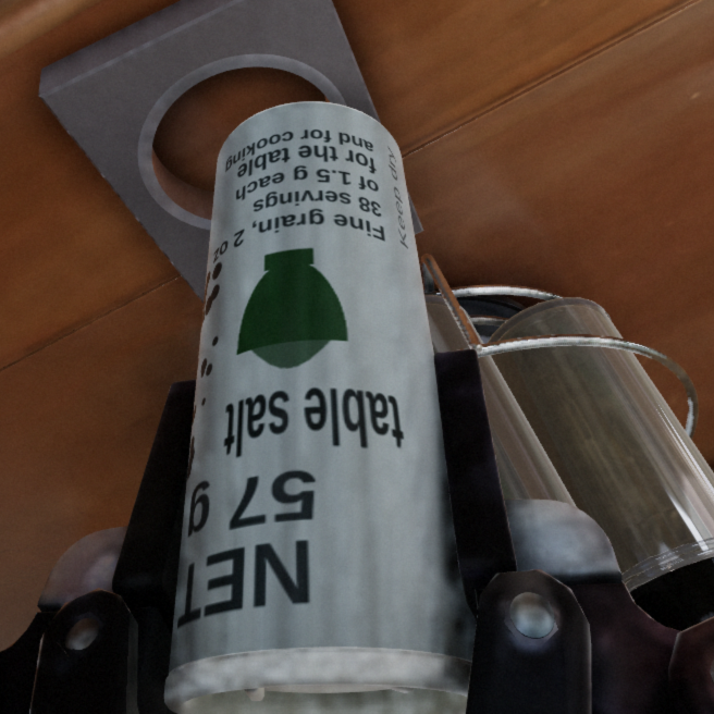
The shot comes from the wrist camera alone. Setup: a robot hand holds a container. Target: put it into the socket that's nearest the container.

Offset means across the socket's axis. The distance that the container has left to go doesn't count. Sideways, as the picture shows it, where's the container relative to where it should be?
Too far right
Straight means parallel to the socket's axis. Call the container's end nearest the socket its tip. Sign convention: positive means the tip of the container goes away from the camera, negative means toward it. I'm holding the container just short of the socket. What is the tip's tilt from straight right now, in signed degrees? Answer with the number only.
-5
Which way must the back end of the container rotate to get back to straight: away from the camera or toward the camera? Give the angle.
Toward the camera, 5°
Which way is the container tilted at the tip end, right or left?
Right
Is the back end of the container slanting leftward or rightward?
It slants leftward.
